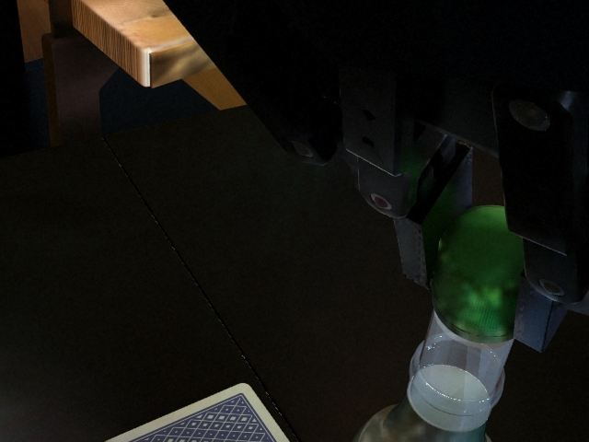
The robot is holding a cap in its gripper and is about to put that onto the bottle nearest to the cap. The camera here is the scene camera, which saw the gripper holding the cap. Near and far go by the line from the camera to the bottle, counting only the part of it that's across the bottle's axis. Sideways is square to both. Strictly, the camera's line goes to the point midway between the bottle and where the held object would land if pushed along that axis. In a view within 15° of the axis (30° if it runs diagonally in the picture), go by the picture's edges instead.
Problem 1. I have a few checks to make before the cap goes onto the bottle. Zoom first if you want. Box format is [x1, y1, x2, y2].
[369, 120, 589, 340]
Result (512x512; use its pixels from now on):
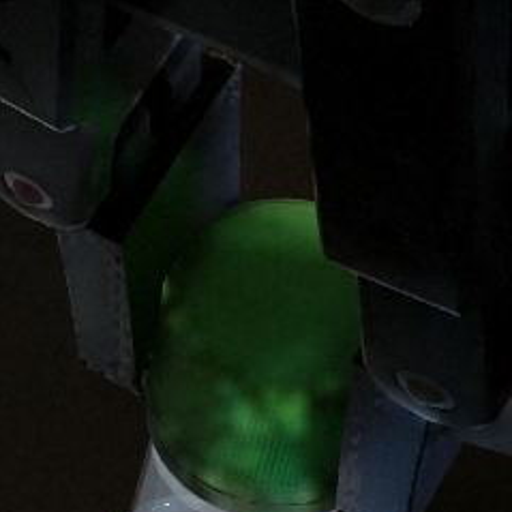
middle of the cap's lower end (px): (265, 419)
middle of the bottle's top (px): (248, 458)
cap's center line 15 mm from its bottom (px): (284, 337)
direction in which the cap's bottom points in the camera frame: [0.04, 0.62, 0.78]
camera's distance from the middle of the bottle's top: 22.3 cm
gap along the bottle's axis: 5.0 mm
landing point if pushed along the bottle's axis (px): (254, 452)
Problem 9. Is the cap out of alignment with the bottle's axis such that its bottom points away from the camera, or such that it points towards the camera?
away
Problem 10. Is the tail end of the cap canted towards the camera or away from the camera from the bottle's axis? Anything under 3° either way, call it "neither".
towards
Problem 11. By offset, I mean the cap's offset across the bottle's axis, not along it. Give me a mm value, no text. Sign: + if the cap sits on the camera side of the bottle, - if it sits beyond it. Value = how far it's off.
-1.2
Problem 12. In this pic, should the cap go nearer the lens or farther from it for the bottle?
Nearer
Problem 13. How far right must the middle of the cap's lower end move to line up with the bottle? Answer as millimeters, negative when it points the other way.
-0.5
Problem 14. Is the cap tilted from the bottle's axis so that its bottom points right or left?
right
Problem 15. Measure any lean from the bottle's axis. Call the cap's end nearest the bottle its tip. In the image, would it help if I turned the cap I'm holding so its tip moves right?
No
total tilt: 13.8°
